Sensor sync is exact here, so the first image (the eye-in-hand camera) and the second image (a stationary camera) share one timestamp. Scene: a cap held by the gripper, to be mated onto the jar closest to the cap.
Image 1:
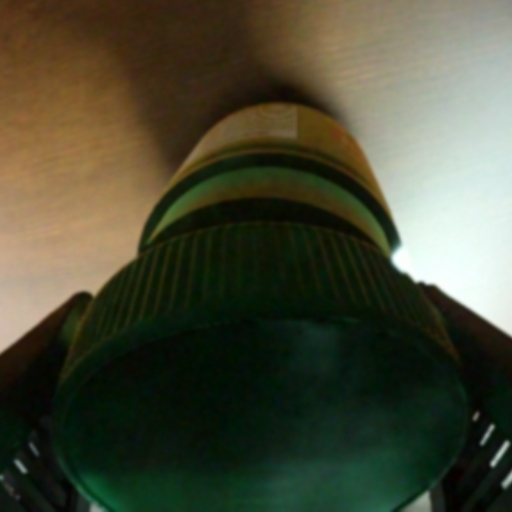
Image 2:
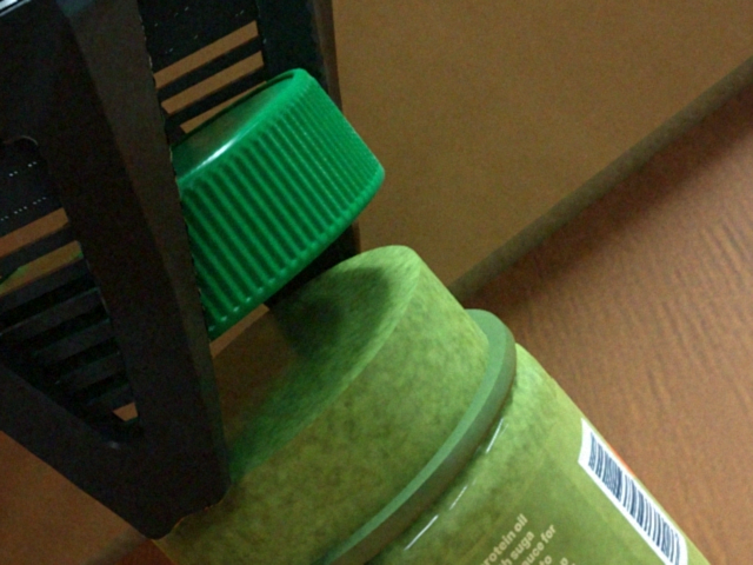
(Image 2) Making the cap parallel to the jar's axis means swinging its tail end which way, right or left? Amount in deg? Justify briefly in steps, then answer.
Leading end at [206, 302]
10 mm back along its center line: [167, 250]
If it were straight, that would be at [163, 254]
The difference has a component of 5.3 px right
At about 6.64 px/mm, that's 5.3 / 6.64 = 0.8 mm
Its tail end leans asin(0.8 / 10) = 5° that way, so its leading end points left
Final answer: Left, 5 deg
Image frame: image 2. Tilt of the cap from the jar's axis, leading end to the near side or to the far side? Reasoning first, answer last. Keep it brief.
If it were straight, the cap would be seen about 75° from end-on
It's seen about 82° from end-on
Its tail end leans 82 - 75 = 7° to the far side, so its leading end points to the near side
Final answer: Near side
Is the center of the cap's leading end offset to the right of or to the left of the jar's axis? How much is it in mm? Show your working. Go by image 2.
Leading end at [206, 302], jar at [267, 377]
Gap along the axis ≈ 15.4 mm
Pushed straight on, it lands at [271, 374]
Its miss has a component of 5.0 px right
Scale that way ≈ 6.49 px/mm
Offset = 5.0 / 6.49 = 0.8 mm
Final answer: Right, 0.8 mm
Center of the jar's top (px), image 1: [264, 329]
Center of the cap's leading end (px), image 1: [258, 383]
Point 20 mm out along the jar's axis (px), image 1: [255, 398]
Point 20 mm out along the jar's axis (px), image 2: [183, 283]
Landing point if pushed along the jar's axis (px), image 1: [265, 332]
